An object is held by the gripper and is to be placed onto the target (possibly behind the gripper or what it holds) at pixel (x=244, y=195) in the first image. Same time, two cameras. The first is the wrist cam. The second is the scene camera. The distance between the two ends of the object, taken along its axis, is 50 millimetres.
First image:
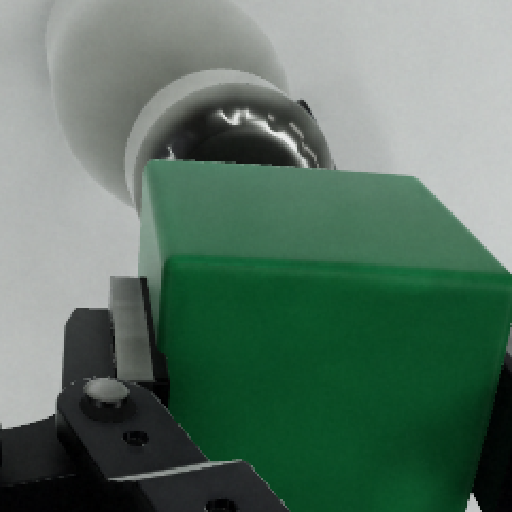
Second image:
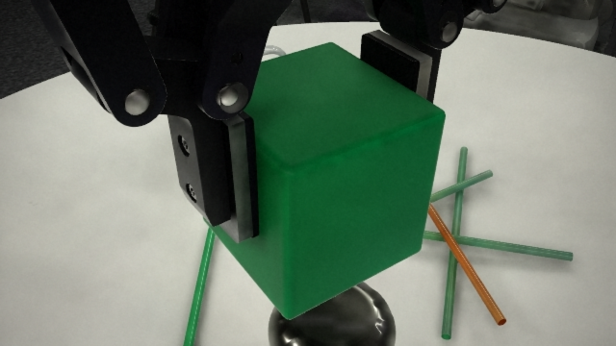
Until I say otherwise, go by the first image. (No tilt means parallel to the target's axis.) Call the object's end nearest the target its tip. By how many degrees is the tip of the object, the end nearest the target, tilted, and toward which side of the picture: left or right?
3° to the right
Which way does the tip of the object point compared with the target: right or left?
Right
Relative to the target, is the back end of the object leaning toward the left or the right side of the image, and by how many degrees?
Toward the left side, 3 degrees
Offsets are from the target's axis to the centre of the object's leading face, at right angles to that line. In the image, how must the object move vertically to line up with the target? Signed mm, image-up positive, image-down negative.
+12 mm
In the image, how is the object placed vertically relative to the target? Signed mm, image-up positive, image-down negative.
-12 mm
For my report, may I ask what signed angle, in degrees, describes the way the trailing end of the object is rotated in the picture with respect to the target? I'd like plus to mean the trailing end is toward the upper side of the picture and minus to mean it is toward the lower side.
-2°
